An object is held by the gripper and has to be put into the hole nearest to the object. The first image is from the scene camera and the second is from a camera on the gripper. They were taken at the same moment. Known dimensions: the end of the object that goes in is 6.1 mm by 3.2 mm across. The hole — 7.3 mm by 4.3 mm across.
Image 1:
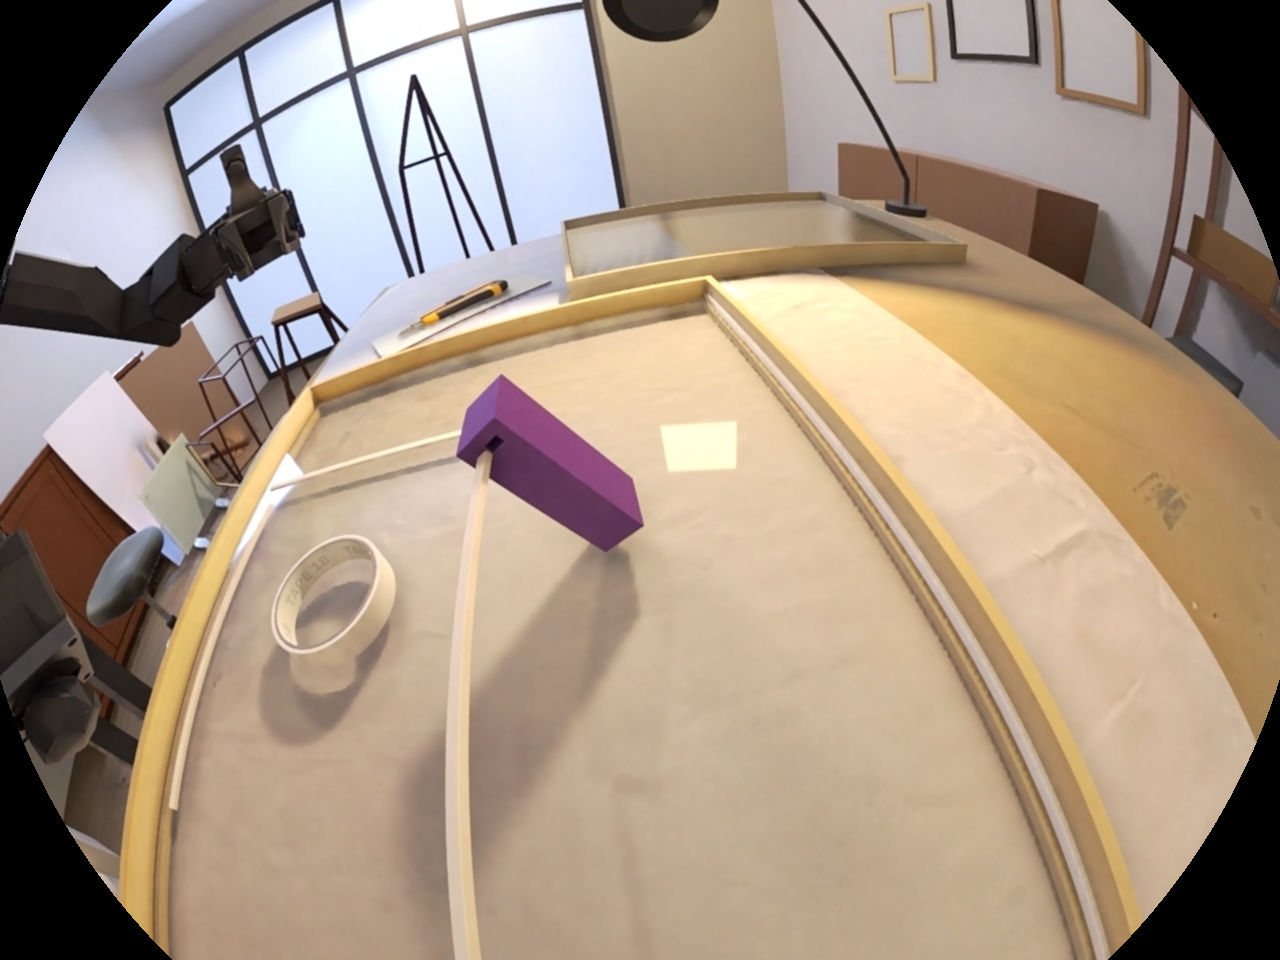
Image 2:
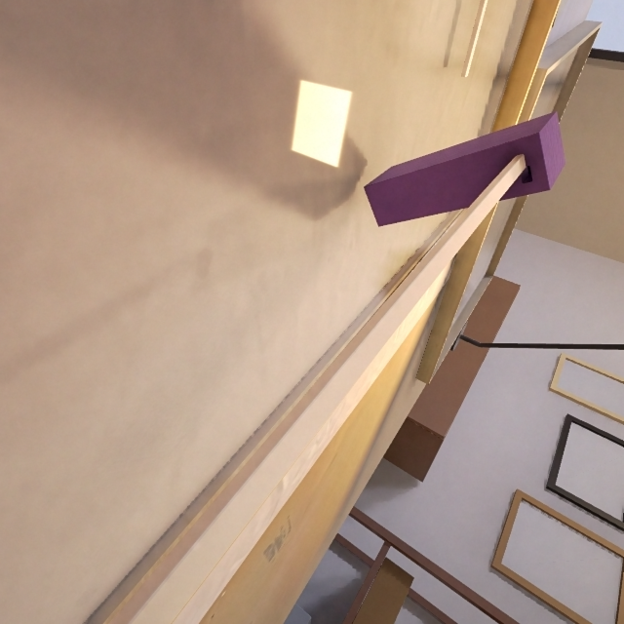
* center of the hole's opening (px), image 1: (494, 443)
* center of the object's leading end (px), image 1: (484, 456)
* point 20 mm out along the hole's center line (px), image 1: (490, 477)
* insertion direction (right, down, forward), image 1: [-0.17, -0.65, 0.74]
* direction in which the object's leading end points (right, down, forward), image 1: [-0.16, -0.66, 0.74]
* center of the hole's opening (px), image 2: (526, 174)
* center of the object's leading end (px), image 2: (520, 161)
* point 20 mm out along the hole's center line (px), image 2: (513, 191)
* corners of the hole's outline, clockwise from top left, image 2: (518, 168), (529, 165), (533, 181), (522, 183)
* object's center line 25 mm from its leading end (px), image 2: (504, 181)
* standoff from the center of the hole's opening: 1.4 mm
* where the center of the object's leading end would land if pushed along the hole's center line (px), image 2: (521, 160)
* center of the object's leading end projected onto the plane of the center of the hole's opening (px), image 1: (485, 454)
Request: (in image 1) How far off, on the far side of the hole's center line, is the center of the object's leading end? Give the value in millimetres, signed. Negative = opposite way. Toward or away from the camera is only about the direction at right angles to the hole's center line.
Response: 5.7
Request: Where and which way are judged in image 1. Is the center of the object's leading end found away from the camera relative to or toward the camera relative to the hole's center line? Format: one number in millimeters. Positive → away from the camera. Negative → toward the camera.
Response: 5.7
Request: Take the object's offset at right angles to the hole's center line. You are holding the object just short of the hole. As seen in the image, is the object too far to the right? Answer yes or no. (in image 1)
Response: No
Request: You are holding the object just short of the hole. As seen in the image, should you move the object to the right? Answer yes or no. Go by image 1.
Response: Yes
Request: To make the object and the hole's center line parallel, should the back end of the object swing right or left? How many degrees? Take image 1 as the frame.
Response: 1 deg right
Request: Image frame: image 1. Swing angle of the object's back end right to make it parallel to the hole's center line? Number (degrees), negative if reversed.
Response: 1
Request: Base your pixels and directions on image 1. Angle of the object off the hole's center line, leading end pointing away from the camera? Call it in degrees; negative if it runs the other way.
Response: 0
